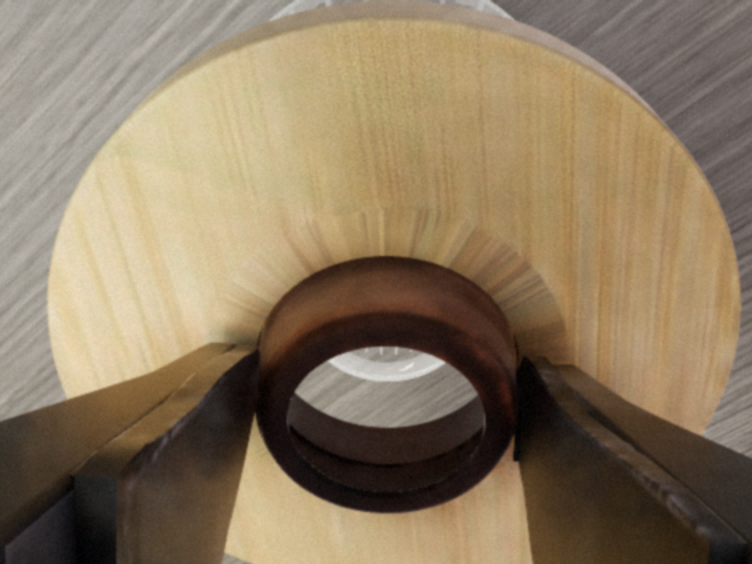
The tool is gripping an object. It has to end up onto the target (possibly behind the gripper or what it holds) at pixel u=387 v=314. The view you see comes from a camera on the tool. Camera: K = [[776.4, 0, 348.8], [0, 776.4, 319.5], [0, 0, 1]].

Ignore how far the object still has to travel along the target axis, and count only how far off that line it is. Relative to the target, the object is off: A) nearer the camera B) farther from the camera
B

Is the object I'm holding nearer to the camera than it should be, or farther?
It's farther than it should be.

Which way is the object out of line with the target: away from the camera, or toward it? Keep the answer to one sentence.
It is out of line away from the camera.
